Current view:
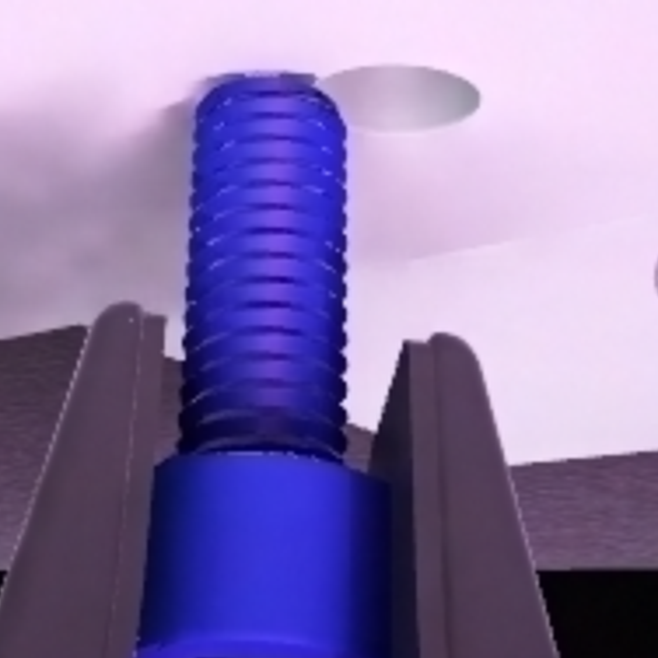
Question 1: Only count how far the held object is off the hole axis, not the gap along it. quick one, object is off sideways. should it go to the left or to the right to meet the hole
to the right
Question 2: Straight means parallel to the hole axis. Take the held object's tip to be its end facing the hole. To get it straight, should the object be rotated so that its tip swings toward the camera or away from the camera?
Toward the camera
